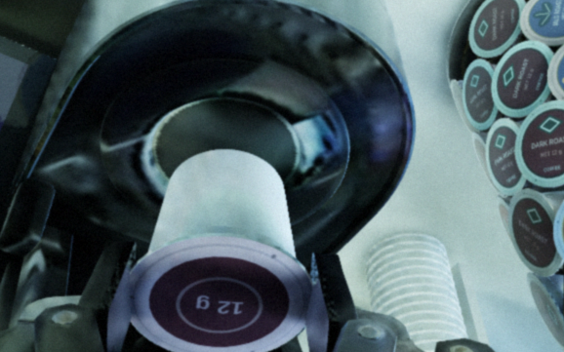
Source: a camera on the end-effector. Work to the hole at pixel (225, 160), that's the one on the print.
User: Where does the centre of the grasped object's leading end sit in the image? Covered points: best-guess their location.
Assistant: [226, 193]
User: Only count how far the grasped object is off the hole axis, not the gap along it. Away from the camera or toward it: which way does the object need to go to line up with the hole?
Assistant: away
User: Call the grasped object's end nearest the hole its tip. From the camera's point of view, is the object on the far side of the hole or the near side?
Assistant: The near side
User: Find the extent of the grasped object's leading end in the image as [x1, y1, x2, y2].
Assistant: [167, 147, 284, 233]
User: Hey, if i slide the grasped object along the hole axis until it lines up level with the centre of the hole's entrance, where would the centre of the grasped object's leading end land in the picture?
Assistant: [228, 151]
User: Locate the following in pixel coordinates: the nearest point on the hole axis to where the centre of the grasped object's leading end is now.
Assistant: [223, 202]
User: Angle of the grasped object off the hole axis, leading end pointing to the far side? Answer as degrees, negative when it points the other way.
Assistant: 4
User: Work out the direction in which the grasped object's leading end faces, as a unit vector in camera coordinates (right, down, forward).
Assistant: [-0.04, -0.61, 0.79]
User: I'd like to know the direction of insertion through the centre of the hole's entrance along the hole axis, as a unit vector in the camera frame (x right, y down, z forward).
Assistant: [-0.04, -0.67, 0.74]
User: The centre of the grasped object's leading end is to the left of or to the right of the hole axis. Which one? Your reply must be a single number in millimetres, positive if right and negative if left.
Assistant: 0.7
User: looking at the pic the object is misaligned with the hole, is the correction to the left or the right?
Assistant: to the left
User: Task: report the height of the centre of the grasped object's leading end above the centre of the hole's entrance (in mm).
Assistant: 19.4
